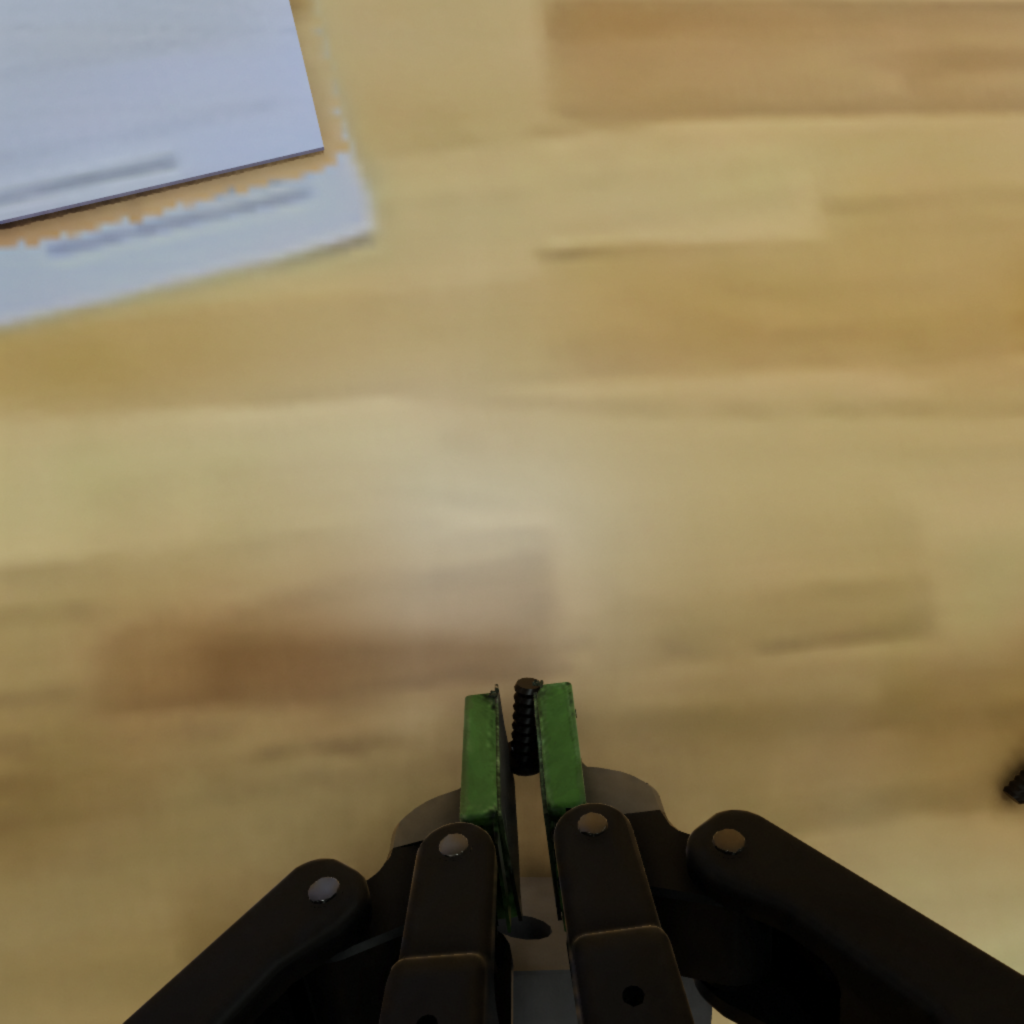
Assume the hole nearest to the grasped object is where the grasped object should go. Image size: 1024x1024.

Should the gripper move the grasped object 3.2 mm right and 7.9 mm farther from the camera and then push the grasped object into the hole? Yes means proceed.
No. Swing the grasped object's rear end 22° farther from the camera, pivoting on its leading end. Then make that move, and push it straight in.

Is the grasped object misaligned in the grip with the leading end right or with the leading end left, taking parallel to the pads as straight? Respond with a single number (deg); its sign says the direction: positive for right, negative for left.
-10

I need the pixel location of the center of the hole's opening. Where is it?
(522, 926)

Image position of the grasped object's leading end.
(523, 768)

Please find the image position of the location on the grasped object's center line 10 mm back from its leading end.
(526, 725)

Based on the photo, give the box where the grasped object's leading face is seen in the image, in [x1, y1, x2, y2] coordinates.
[501, 756, 545, 781]

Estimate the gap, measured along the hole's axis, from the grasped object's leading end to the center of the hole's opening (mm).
33.6

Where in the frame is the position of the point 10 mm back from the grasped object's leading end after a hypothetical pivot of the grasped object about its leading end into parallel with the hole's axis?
(528, 719)

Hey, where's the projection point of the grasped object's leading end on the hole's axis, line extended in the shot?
(539, 763)

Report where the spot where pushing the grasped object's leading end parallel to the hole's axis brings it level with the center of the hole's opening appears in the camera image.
(505, 939)
